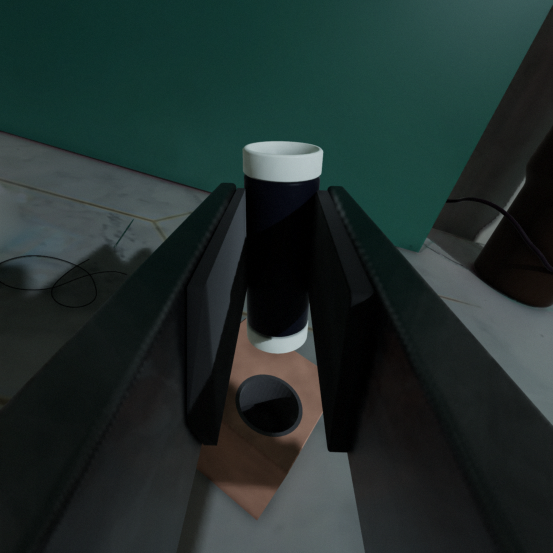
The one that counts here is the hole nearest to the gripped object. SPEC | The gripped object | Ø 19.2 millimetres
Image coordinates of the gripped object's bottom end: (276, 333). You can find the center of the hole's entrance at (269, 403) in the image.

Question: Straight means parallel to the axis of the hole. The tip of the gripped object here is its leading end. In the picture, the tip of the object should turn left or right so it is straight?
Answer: left
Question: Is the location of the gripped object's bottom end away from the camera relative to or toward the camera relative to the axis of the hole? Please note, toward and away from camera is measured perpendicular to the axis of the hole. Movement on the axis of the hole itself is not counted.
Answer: Away
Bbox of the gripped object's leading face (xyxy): [246, 315, 306, 354]
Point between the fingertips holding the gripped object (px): (280, 241)
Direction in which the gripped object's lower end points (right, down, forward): [-0.02, 0.86, 0.50]
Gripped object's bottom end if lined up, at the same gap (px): (290, 359)
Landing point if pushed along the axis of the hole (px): (258, 377)
